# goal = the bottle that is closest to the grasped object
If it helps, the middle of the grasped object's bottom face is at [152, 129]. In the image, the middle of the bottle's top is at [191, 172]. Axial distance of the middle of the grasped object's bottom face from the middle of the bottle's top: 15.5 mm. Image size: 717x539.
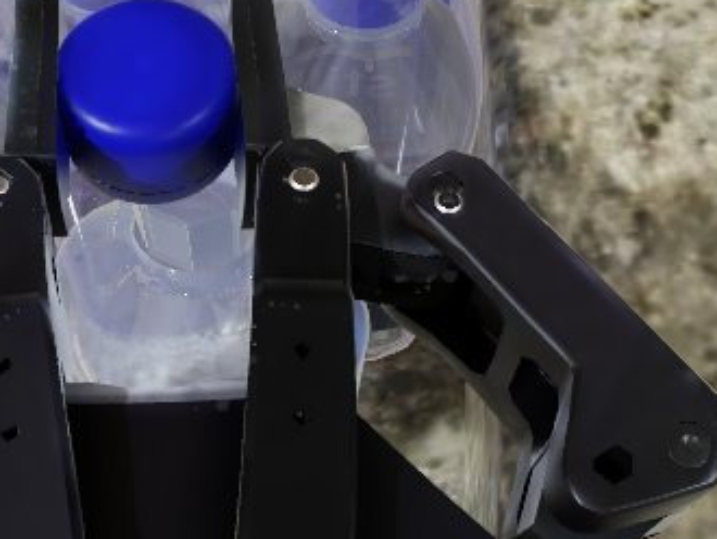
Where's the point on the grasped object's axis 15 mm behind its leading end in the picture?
[145, 81]
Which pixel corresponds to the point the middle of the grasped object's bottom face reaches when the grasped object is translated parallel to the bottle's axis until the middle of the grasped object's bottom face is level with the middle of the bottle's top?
[160, 178]
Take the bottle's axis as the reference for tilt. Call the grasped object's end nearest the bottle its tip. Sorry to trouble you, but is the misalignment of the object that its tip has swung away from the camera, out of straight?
Yes
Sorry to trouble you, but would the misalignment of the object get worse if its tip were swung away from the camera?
Yes
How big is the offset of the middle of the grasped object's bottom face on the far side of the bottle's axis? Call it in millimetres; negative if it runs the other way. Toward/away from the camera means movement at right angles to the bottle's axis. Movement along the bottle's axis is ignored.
-0.3
